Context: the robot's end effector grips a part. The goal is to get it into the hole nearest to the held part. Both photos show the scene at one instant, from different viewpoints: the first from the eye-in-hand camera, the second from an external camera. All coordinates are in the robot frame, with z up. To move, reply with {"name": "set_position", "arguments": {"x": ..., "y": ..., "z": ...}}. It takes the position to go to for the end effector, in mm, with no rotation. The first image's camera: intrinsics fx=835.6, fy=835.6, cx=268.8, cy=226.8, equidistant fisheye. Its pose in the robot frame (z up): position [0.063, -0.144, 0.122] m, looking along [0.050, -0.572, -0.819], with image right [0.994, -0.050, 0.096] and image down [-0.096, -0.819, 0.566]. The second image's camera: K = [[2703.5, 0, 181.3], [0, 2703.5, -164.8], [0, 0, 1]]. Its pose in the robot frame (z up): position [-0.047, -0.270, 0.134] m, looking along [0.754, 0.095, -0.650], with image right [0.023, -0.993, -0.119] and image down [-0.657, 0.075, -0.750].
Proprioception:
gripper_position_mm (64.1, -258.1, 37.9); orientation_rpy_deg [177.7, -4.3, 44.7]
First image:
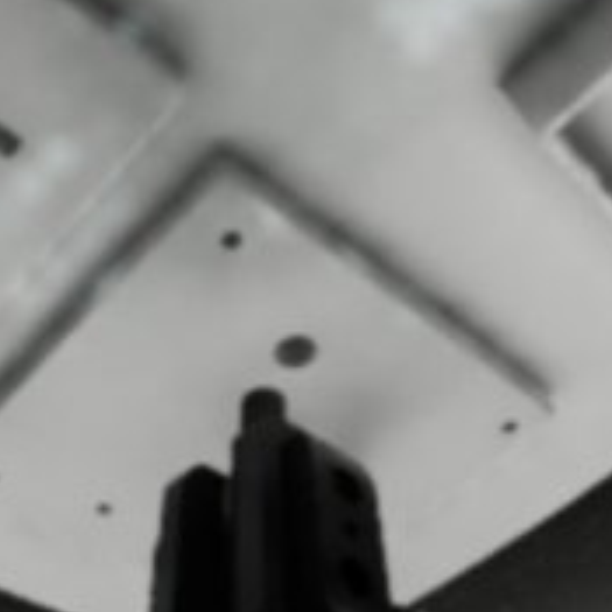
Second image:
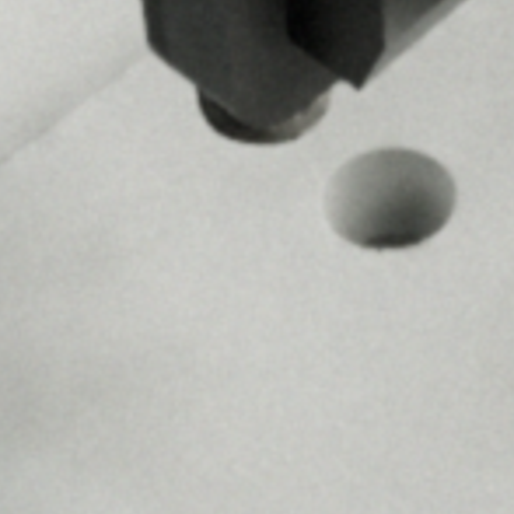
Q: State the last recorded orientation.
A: [177.7, -4.3, 44.7]
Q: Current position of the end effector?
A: (64.1, -258.1, 37.9)
